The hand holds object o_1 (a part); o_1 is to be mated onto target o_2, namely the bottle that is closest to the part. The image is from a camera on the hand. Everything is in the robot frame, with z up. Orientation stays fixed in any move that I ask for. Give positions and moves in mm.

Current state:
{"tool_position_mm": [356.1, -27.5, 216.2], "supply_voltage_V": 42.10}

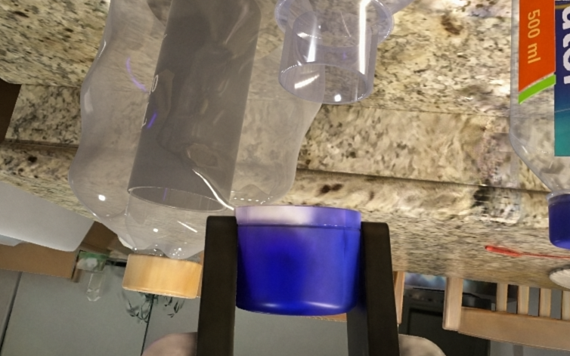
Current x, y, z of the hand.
[356.1, -27.5, 216.2]
